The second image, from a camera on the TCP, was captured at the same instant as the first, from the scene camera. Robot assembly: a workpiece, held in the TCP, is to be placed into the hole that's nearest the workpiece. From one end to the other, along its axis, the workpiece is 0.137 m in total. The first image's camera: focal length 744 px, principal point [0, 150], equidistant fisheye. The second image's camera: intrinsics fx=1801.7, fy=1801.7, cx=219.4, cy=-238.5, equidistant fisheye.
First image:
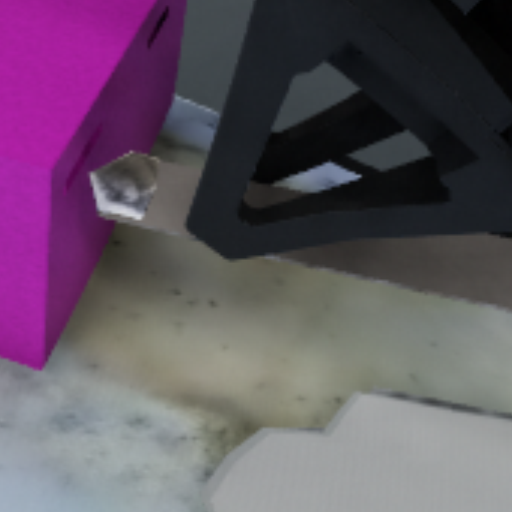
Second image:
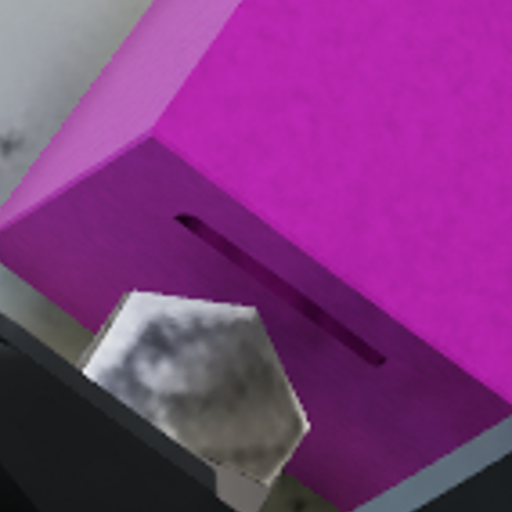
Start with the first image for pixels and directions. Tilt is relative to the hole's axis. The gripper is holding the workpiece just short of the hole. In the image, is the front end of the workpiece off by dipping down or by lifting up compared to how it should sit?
down
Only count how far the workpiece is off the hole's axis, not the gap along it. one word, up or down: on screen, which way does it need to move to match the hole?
up
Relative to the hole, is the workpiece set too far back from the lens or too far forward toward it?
Too far back from the lens, 3 mm.
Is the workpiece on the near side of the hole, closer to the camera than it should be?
No
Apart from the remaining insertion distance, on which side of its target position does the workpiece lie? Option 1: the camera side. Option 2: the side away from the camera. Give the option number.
2
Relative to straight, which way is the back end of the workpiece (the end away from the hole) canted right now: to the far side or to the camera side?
Camera side
